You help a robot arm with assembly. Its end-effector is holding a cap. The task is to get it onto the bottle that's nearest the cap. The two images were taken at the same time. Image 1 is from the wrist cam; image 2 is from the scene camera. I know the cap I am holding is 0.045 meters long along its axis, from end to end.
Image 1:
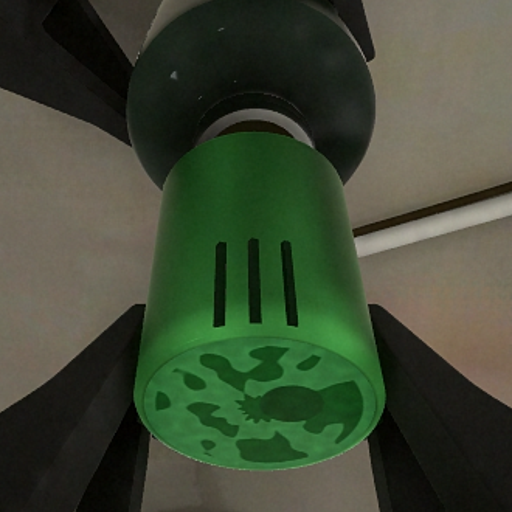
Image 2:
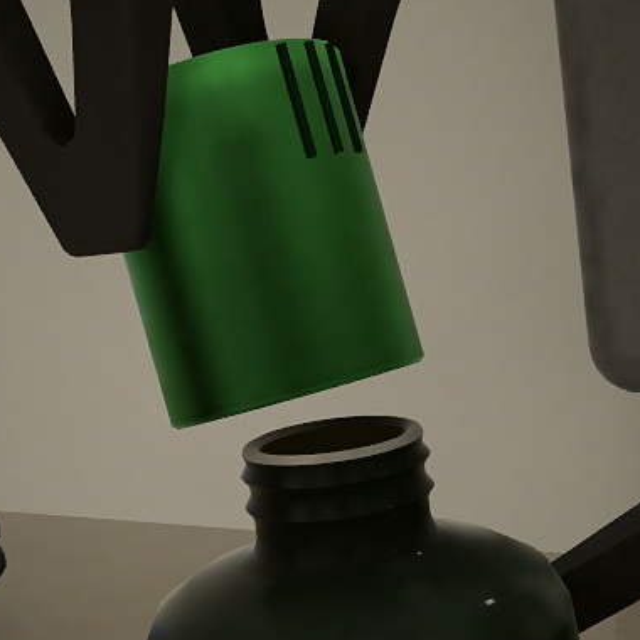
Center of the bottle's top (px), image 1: (253, 168)
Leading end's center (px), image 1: (252, 204)
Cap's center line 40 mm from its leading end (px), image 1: (257, 379)
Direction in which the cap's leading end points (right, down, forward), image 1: [0.04, -0.60, 0.80]
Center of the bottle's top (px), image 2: (331, 434)
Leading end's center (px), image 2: (299, 394)
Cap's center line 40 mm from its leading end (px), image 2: (221, 118)
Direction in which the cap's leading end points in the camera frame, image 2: [0.27, 0.96, 0.02]
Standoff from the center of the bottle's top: 5.4 mm
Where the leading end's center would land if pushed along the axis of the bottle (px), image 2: (304, 432)
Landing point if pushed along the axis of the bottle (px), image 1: (251, 192)
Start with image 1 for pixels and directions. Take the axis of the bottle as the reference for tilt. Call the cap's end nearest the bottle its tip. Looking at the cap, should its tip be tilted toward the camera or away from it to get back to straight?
away
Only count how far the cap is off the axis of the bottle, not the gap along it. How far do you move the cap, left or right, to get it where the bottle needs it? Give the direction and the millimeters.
0.9 mm right
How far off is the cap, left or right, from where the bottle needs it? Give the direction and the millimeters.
0.9 mm left
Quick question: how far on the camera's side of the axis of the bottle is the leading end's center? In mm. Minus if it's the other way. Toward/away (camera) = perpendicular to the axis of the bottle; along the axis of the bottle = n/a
-5.5
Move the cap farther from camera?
No
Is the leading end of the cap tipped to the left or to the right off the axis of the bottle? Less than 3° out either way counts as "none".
none
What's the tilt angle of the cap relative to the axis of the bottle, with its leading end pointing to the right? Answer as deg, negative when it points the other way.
+1
